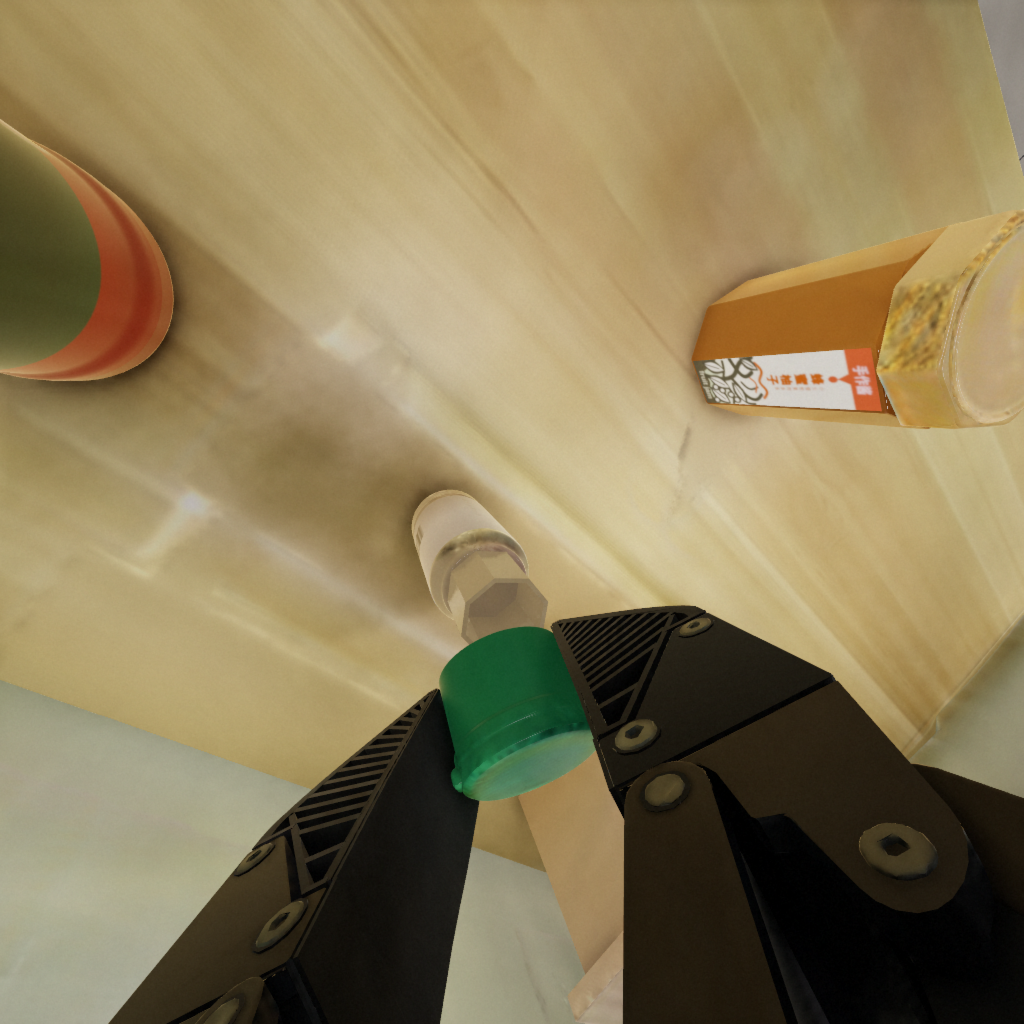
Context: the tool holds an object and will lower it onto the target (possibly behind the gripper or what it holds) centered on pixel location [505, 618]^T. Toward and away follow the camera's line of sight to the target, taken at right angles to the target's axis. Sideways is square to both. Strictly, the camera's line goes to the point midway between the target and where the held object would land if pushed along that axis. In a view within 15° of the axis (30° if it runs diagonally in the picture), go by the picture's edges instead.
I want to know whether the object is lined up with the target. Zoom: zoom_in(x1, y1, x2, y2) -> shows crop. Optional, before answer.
zoom_in(360, 600, 640, 880)
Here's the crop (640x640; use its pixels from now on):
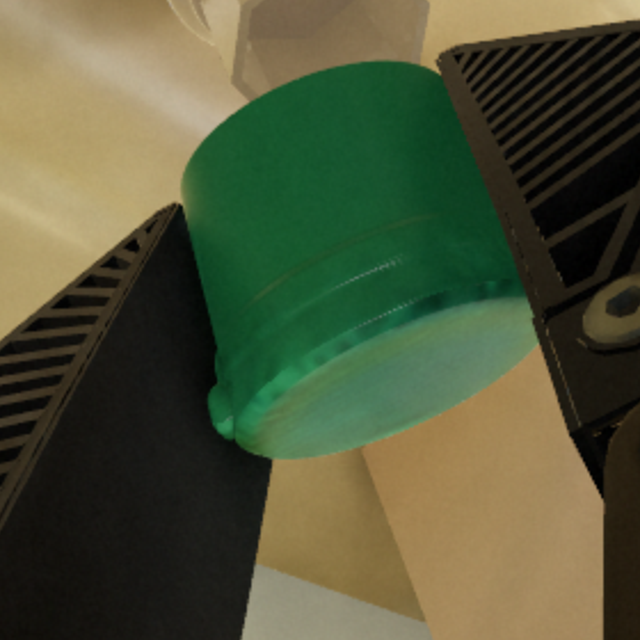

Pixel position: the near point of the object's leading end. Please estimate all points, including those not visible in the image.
(273, 85)

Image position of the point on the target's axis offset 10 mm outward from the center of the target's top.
(357, 83)

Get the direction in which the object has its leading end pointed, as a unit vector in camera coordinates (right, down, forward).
[-0.33, -0.63, 0.70]

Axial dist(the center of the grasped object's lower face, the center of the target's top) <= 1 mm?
No

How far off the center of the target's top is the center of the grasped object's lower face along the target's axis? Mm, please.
15 mm

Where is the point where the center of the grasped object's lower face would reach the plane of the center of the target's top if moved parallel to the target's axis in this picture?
(287, 78)

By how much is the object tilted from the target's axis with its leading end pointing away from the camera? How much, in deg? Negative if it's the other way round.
-24

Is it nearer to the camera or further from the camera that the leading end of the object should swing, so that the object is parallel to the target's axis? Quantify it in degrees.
Further, 24 degrees

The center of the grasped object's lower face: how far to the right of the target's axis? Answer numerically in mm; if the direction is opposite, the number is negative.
-7

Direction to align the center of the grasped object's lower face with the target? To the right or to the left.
Right

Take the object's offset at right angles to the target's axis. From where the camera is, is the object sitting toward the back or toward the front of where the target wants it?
back
